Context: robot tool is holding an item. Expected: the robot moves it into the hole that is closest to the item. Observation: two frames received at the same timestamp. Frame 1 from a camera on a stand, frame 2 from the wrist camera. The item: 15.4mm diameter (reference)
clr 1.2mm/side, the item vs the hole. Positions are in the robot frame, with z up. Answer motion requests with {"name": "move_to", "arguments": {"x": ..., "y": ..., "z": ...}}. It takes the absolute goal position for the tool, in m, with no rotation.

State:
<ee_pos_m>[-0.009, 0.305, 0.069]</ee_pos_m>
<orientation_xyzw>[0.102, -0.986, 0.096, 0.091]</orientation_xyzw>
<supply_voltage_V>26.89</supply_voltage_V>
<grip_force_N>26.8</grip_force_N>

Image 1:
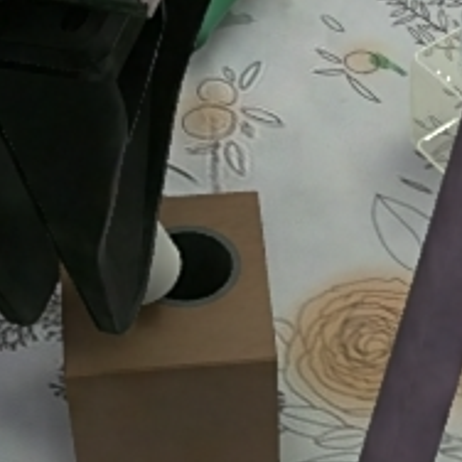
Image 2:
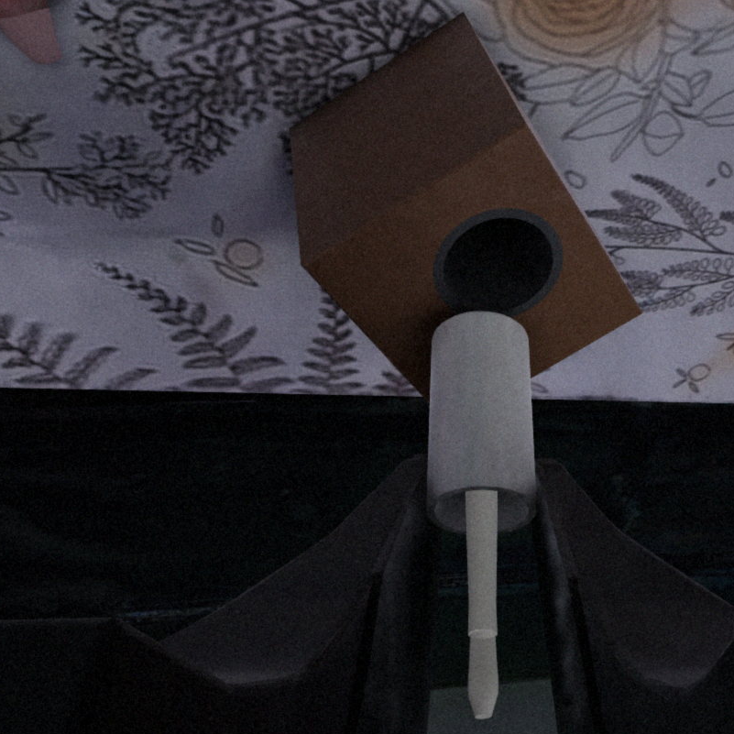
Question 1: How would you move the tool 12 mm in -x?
{"name": "move_to", "arguments": {"x": -0.021, "y": 0.305, "z": 0.069}}
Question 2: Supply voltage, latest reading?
26.89 V
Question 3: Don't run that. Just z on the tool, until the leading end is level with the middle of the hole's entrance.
{"name": "move_to", "arguments": {"x": -0.009, "y": 0.305, "z": 0.063}}
